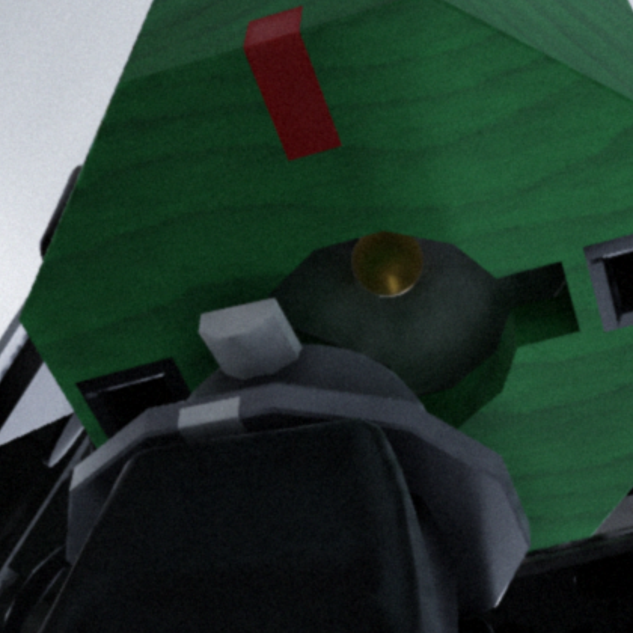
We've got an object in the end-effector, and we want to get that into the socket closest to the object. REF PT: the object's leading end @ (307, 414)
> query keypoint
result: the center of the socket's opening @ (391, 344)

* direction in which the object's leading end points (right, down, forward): [-0.03, -0.74, 0.67]
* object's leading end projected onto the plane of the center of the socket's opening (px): (310, 384)

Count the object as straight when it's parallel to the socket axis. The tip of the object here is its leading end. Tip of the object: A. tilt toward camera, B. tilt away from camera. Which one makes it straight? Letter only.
B

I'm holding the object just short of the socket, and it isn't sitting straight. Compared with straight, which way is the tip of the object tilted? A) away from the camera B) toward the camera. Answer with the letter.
B

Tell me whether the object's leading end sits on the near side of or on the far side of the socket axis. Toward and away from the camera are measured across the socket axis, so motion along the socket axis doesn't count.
far side

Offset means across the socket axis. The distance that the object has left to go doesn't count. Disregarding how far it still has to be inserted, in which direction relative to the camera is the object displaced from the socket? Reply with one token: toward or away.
away
